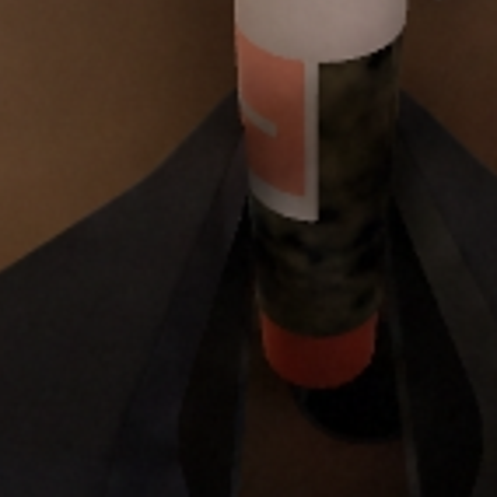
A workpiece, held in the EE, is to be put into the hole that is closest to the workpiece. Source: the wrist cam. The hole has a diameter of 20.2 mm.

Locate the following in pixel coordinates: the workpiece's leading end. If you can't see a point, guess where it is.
[319, 346]

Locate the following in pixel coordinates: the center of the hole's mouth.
[365, 379]

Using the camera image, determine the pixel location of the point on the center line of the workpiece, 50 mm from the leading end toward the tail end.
[319, 98]

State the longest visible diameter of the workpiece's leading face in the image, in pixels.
110 px

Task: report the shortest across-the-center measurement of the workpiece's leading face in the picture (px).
88 px

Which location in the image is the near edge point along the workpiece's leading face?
[316, 391]

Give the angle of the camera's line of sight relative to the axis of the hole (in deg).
28.2°

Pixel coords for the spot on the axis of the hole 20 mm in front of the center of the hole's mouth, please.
[371, 310]

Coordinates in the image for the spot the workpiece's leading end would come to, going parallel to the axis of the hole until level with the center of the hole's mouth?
[319, 348]

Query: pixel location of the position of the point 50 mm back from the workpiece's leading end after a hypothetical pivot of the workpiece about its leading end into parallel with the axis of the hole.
[319, 118]

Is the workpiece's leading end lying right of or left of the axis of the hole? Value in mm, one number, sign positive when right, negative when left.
-7.3

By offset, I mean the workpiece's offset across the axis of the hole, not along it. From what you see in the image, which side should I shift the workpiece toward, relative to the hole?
The right

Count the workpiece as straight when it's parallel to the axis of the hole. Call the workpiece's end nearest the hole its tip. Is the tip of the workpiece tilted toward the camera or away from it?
toward

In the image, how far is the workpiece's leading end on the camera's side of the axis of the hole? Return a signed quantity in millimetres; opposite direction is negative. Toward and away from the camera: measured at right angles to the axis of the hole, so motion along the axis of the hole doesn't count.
-5.2

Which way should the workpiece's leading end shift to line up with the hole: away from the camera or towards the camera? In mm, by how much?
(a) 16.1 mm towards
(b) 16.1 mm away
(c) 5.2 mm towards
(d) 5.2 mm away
c
